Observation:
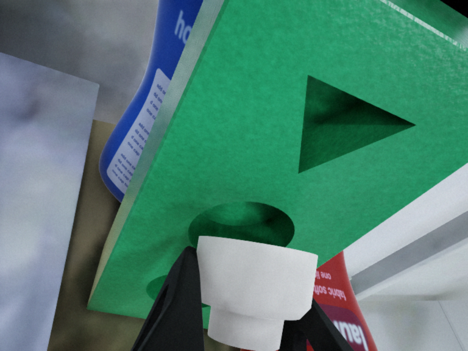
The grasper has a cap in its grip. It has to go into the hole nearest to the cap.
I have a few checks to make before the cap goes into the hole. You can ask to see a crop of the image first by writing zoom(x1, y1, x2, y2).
zoom(140, 81, 410, 351)
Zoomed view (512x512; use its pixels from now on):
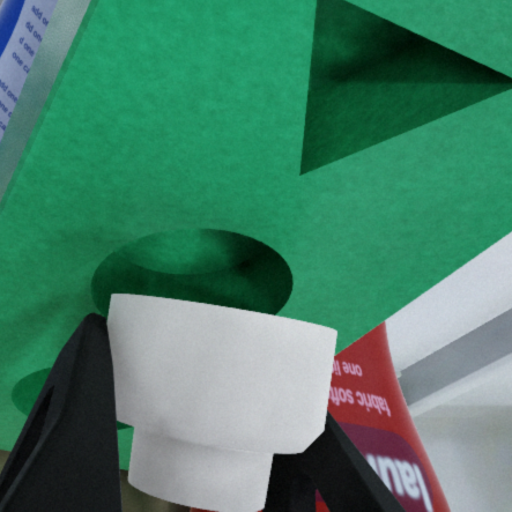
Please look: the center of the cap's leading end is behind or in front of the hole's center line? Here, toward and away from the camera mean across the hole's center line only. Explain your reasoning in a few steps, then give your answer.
Leading end at [221, 312], hole at [191, 291]
Gap along the axis ≈ 13.6 mm
Pushed straight in, it lands at [219, 256]
Its miss has a component of 34.5 px toward the viewer
Scale that way ≈ 2.51 px/mm
Offset = 34.5 / 2.51 = 13.7 mm
So: in front
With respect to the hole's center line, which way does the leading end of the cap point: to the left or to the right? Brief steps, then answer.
Leading end at [221, 312]
30 mm back along its center line: [197, 471]
If it were straight, that would be at [228, 468]
The difference has a component of 31.3 px to the left
At about 5.57 px/mm, that's 31.3 / 5.57 = 5.6 mm
Its back end leans asin(5.6 / 30) = 11° that way, so its leading end points to the right
So: right
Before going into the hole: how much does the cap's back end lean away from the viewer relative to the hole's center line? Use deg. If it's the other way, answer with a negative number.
+27
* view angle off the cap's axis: 87°
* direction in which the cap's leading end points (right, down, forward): [0.17, -0.96, 0.24]
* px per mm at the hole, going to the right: 4.4
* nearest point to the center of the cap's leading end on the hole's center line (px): [191, 346]
